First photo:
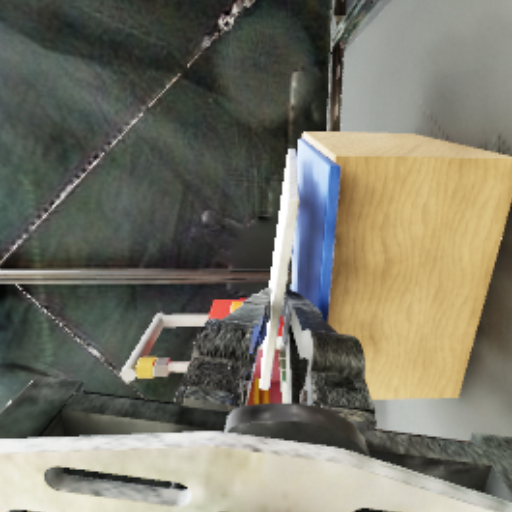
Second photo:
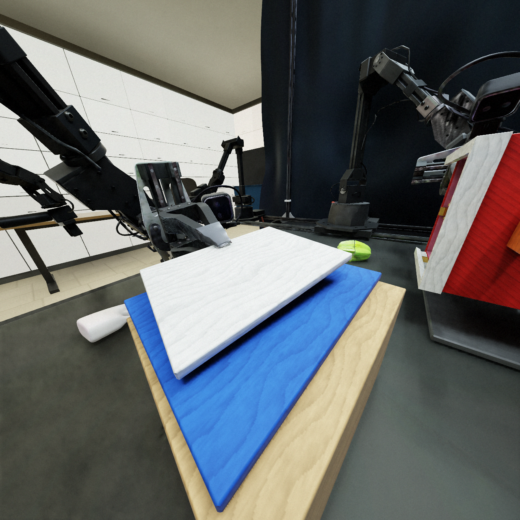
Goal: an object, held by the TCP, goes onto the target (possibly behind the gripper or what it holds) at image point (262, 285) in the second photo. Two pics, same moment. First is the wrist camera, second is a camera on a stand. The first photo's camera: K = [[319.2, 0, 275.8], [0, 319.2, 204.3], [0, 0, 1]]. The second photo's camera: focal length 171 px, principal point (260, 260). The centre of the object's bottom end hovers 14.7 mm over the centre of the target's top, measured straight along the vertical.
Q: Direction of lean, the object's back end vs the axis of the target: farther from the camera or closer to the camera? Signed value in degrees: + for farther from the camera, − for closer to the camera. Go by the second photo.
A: -7

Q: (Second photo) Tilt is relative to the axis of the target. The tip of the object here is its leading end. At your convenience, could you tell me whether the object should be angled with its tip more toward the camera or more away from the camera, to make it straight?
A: Toward

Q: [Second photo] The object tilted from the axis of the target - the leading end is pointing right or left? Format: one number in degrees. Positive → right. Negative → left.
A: 1

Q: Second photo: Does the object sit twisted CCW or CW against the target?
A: It sits twisted 7° CW.

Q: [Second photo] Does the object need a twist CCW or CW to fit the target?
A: It needs a 7° twist CCW.

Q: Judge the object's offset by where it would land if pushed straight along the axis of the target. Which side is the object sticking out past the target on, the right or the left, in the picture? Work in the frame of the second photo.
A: left

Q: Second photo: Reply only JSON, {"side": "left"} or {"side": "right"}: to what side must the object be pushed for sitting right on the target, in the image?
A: {"side": "right"}

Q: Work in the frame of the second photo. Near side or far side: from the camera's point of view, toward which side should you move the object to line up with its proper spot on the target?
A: Near side

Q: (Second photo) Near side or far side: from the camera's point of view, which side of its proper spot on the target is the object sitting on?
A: Far side

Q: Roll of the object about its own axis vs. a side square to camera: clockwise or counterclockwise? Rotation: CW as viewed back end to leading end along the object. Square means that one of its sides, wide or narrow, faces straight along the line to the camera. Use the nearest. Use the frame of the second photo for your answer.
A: counterclockwise
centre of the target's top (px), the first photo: (302, 261)
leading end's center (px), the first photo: (283, 260)
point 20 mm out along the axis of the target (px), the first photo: (275, 261)
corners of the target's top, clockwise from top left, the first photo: (297, 137), (329, 164), (308, 433), (290, 306)
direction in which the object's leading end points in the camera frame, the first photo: [0.99, 0.13, 0.01]
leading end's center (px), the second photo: (246, 268)
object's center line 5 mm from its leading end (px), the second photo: (246, 262)
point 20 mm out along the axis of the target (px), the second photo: (261, 262)
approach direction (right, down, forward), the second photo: [0.05, 0.92, 0.39]
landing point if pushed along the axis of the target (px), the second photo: (248, 284)
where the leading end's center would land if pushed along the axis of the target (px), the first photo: (304, 260)
